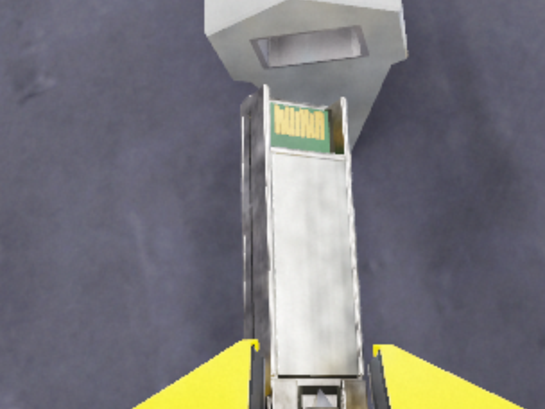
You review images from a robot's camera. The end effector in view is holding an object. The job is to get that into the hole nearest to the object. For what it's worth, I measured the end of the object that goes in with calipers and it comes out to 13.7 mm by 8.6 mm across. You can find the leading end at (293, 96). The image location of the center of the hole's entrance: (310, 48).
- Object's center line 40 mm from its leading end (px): (304, 383)
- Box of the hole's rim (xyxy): [255, 27, 362, 67]
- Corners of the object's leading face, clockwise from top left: (239, 100), (262, 78), (348, 92), (321, 112)
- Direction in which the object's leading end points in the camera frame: [-0.04, -0.91, 0.42]
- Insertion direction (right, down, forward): [-0.06, -0.90, 0.42]
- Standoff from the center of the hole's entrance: 8.1 mm
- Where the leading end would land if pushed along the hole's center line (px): (290, 47)
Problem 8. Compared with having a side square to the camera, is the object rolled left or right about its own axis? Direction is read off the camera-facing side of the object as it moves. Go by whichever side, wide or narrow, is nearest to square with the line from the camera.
Right
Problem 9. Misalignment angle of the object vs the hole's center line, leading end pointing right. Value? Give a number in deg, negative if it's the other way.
1
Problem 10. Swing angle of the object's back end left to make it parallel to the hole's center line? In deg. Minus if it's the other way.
-1
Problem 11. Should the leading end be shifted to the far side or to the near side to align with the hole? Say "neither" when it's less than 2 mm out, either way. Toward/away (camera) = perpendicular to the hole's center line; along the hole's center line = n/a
neither
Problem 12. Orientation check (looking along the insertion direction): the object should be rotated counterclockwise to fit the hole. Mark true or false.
True
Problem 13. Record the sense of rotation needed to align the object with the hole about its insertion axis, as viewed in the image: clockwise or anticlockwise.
anticlockwise
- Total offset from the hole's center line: 3.1 mm
